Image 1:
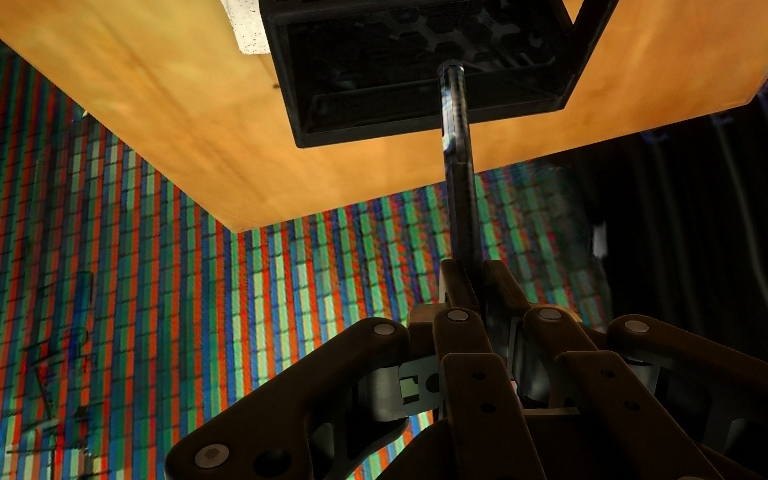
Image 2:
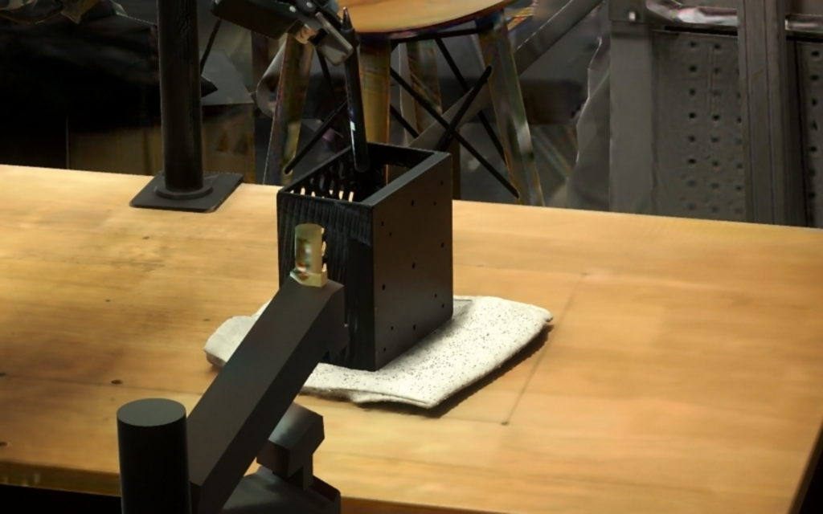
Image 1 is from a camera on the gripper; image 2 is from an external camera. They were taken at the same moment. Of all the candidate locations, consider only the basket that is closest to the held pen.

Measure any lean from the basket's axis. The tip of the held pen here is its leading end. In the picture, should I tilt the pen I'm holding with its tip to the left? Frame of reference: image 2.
Yes
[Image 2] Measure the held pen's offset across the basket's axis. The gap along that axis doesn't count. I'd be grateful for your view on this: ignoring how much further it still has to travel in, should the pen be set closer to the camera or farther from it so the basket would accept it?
closer
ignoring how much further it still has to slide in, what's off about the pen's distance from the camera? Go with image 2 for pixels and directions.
it's too far
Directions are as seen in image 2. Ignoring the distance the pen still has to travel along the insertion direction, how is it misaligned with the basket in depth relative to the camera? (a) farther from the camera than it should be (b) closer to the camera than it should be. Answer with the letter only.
a
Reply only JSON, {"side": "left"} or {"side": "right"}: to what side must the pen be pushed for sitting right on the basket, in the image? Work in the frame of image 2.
{"side": "left"}
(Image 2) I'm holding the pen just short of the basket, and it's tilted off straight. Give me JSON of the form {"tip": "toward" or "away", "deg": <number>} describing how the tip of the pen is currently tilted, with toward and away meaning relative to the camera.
{"tip": "away", "deg": 8}
